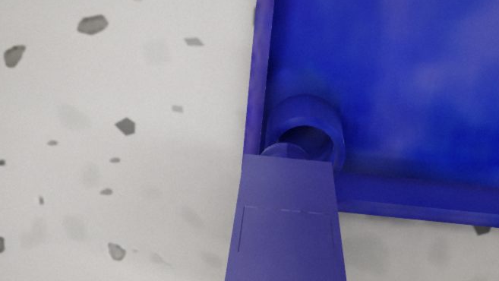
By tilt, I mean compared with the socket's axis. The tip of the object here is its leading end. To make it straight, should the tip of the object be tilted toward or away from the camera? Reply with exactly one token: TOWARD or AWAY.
TOWARD

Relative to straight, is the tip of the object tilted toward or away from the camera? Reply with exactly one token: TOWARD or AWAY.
AWAY

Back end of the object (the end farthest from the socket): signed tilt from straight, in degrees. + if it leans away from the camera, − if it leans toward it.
-2°

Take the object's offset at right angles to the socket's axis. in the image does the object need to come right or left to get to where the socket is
right

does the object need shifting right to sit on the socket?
yes

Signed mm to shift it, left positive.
-8 mm

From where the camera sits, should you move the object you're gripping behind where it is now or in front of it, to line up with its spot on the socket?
Behind
